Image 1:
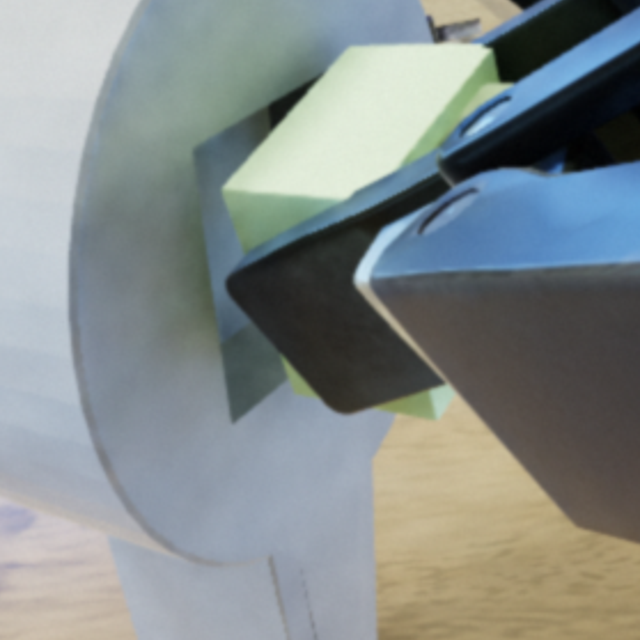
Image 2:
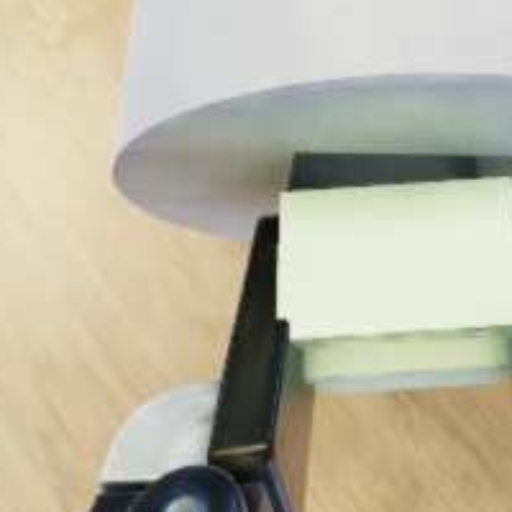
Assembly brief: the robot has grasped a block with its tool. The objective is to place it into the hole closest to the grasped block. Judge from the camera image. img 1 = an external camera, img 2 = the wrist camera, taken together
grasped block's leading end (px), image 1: (321, 219)
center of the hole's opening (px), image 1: (294, 235)
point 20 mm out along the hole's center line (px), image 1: (440, 253)
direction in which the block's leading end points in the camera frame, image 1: [-0.71, -0.09, 0.70]
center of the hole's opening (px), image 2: (403, 191)
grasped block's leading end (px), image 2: (403, 216)
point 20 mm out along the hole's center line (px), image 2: (409, 320)
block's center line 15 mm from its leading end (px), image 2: (408, 316)
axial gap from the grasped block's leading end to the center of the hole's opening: 4.8 mm
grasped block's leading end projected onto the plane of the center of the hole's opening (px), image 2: (402, 186)
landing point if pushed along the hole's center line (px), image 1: (288, 215)
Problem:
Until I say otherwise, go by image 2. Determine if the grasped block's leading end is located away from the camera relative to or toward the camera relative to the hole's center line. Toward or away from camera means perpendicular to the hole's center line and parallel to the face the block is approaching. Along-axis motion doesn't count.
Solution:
toward
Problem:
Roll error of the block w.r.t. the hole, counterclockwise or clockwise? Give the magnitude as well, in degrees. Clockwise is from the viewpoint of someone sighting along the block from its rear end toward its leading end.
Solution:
14 deg counterclockwise
